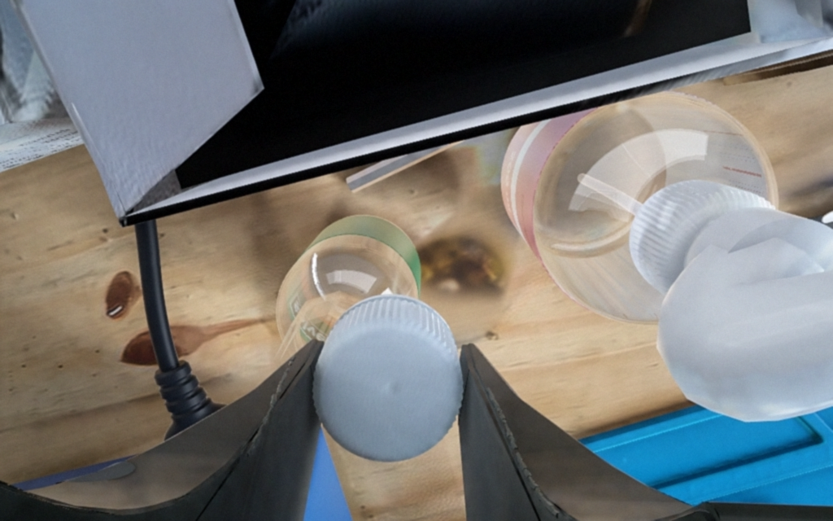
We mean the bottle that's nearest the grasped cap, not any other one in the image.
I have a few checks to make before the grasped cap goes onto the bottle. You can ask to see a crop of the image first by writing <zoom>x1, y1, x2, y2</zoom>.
<zoom>180, 81, 620, 521</zoom>
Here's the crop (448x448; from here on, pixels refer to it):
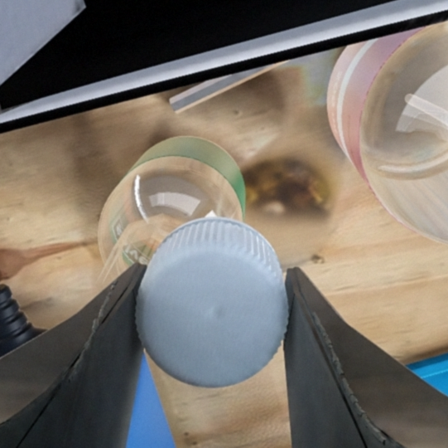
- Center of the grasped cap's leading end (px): (215, 282)
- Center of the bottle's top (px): (148, 288)
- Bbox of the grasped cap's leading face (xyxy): [147, 216, 282, 346]
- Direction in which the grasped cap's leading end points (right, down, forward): [-0.01, -0.16, 0.99]
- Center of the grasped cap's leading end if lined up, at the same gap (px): (144, 300)
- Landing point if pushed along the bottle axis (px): (216, 271)

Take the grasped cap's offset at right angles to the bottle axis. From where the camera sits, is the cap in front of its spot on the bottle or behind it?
in front
